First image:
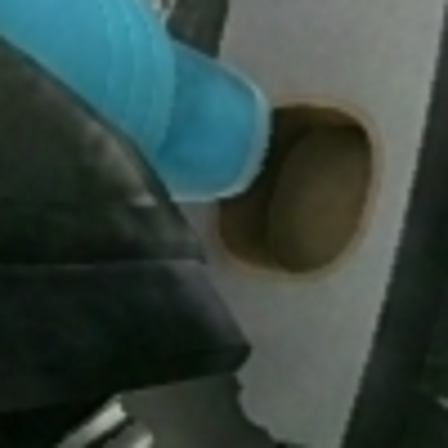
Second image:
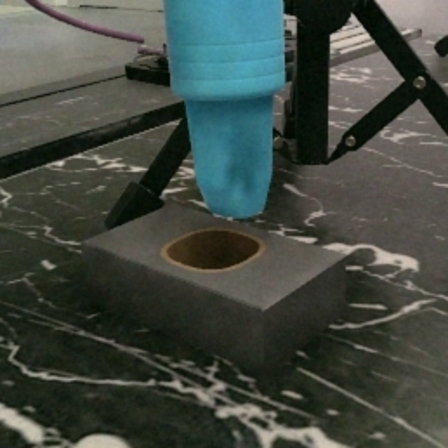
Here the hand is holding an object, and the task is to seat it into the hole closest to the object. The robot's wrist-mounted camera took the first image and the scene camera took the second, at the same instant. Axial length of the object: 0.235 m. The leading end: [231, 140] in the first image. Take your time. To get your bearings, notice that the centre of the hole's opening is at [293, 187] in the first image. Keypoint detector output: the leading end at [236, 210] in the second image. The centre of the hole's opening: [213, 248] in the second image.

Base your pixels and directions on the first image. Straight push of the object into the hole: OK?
No. Tilt the object's tail end 3 degrees toward the top of the picture, pivoting on its leading end. Shift the object 3 mm toward the bottom of the picture and 7 mm to the near side. Then slide it straight in.
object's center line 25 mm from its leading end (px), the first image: [130, 114]
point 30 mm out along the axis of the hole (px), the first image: [188, 151]
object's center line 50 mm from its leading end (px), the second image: [225, 37]
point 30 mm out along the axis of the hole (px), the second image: [209, 153]
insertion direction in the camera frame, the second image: [0.01, 0.91, 0.41]
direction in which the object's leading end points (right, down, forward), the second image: [0.04, 0.93, 0.37]
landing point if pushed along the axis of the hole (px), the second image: [237, 246]
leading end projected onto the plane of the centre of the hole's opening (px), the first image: [269, 155]

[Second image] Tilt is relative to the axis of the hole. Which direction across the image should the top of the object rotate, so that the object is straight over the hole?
Right

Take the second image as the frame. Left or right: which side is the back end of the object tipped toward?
Left

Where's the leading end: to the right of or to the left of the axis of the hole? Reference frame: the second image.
right

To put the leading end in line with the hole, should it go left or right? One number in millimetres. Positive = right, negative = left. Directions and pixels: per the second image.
-7
